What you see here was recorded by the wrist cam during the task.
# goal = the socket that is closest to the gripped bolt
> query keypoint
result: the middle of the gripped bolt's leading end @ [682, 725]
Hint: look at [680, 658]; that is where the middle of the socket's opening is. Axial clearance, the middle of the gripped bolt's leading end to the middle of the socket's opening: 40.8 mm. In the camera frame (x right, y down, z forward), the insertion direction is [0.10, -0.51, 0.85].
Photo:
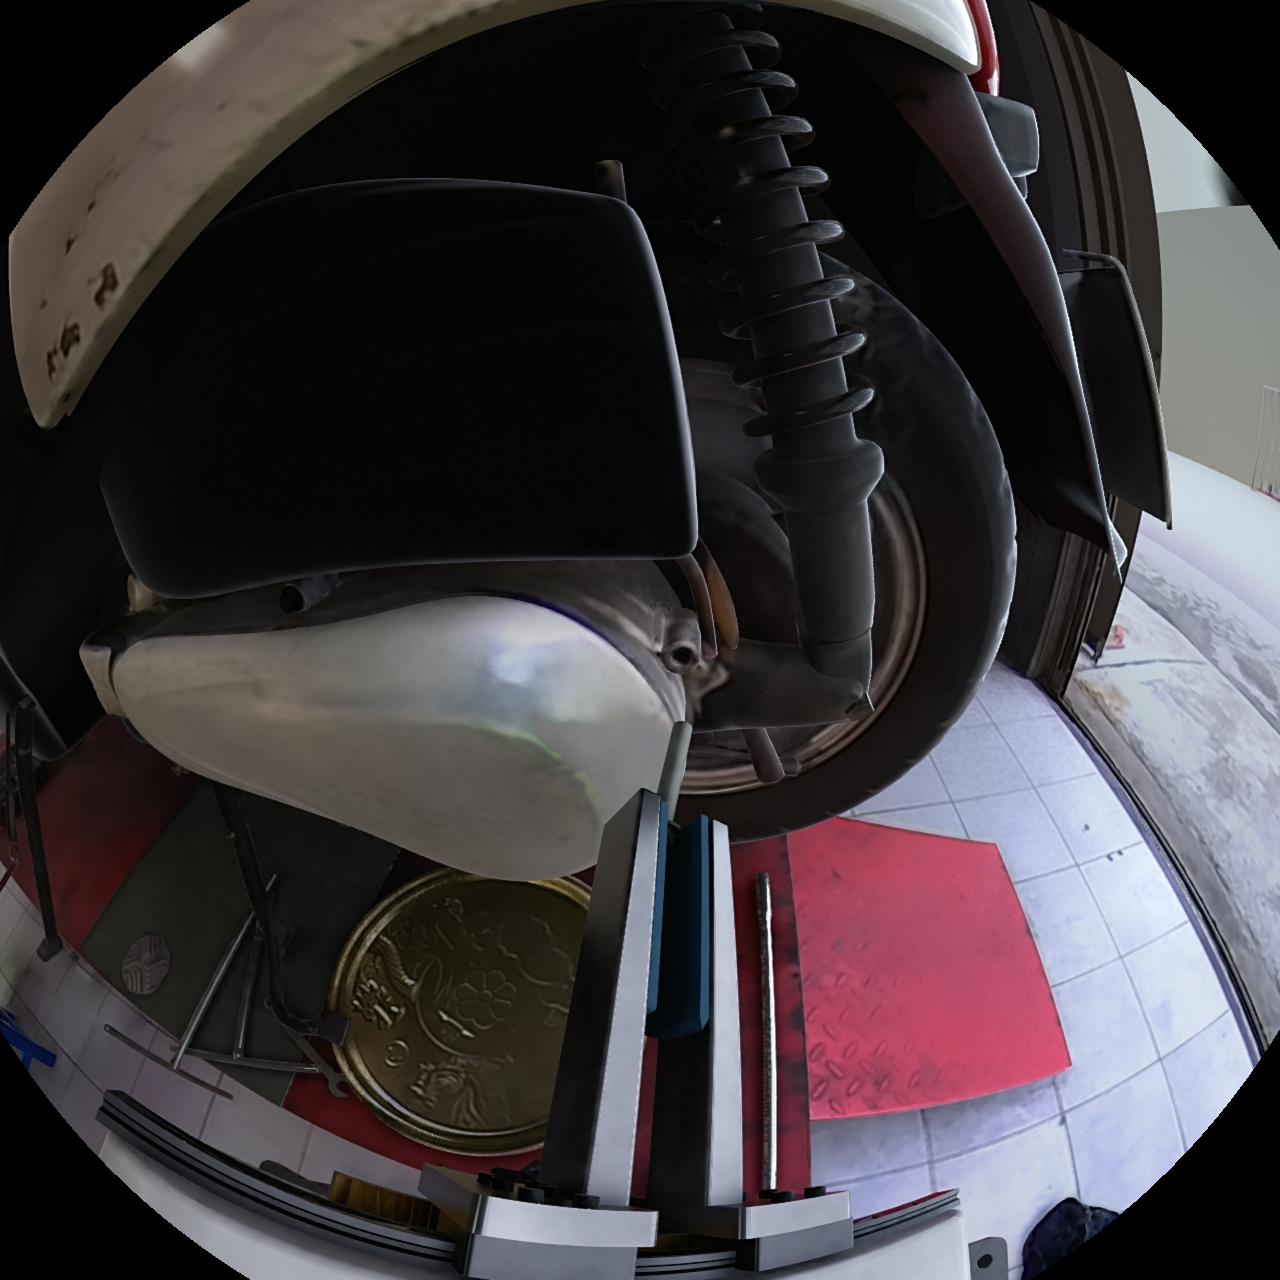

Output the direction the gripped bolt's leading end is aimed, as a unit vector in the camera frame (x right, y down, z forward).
[0.22, -0.69, 0.69]

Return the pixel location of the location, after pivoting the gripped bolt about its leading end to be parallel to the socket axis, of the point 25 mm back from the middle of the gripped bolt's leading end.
[679, 786]

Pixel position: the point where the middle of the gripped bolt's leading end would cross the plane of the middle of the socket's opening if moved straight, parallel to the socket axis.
[686, 653]

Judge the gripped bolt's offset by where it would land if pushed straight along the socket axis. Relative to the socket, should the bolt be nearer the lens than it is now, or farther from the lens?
Farther

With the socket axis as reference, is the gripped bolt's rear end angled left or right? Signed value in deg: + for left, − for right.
7

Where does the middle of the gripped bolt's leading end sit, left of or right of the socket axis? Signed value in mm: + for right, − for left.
2.2

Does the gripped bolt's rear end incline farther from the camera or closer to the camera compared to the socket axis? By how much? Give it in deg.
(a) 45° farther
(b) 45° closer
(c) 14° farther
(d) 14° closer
c

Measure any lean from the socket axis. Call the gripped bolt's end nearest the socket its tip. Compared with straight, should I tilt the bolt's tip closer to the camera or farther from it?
Farther from the camera.
